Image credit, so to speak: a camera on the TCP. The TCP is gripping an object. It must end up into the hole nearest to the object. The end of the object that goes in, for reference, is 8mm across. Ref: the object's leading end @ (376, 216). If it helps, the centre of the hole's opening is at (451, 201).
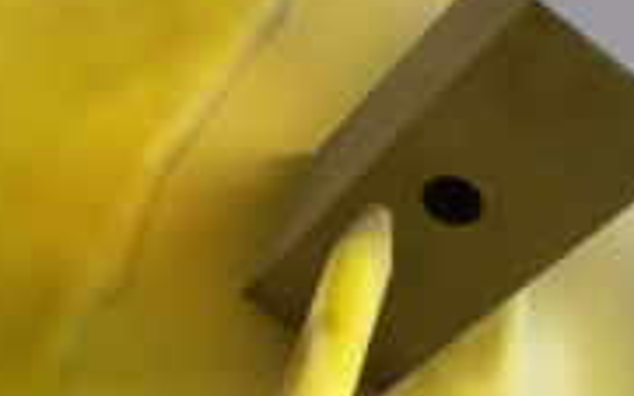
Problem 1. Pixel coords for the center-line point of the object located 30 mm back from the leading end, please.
(330, 352)

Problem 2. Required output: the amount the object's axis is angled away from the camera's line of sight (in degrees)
34.3°

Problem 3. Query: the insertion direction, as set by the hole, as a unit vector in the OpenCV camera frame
[0.40, -0.76, 0.51]

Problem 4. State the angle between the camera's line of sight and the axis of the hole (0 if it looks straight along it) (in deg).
43.1°

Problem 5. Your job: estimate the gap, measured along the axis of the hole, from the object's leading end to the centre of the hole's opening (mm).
16 mm

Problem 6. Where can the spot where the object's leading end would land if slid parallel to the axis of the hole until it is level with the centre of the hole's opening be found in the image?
(411, 142)

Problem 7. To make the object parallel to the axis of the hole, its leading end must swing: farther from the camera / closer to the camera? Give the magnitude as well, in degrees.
closer, 10.5°

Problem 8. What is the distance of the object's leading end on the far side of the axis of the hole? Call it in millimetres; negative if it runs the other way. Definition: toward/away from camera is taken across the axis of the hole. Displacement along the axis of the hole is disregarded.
-7

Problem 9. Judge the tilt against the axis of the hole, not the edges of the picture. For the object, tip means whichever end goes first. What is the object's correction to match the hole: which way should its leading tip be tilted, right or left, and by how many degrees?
Right, 4.1 degrees

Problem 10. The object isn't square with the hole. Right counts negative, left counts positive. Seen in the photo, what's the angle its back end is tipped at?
-4.1°
